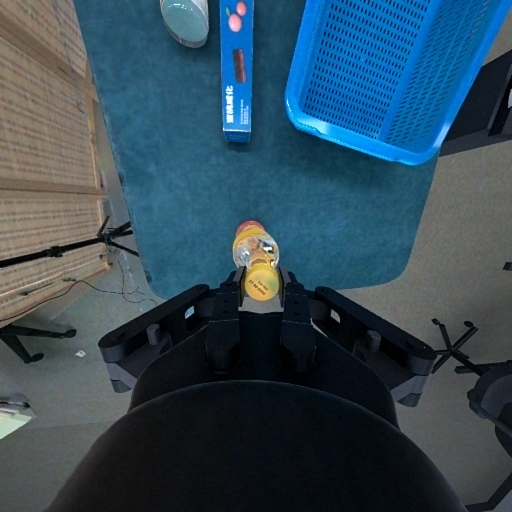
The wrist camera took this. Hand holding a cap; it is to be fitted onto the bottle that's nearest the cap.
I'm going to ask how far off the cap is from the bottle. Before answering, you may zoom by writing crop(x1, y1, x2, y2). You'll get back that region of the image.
crop(200, 210, 300, 310)
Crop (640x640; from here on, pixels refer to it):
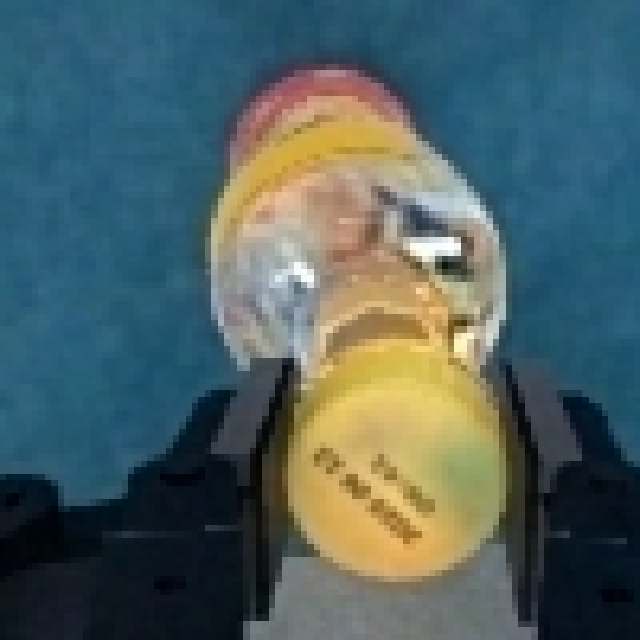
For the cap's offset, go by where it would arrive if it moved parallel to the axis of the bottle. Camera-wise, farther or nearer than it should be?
Nearer
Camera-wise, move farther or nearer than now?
Farther
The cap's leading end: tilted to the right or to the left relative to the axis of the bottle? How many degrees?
right, 7 deg
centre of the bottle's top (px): (380, 365)
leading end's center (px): (396, 433)
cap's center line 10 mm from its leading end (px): (396, 464)
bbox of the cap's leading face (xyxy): [293, 336, 500, 525]
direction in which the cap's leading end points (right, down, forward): [0.05, -0.30, 0.95]
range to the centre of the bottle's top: 18.8 cm
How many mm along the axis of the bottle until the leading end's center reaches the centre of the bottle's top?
Unclear from this far: about 19 to 39 mm. A closer look would settle it.
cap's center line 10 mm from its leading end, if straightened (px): (404, 464)
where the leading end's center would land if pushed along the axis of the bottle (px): (375, 351)
